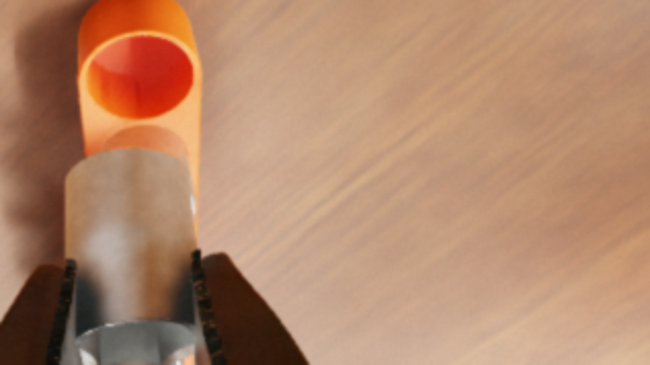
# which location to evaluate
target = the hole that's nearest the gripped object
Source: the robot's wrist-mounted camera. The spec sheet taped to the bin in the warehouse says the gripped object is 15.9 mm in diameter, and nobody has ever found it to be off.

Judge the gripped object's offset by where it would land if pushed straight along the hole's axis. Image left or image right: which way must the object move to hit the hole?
Image right
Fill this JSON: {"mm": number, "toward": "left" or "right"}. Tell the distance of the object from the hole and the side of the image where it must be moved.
{"mm": 3.2, "toward": "right"}
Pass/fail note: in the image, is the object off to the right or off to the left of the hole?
Off to the left
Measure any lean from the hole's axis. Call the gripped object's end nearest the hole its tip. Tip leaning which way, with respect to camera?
Toward the camera.
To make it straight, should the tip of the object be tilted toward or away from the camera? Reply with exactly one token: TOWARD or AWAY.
AWAY
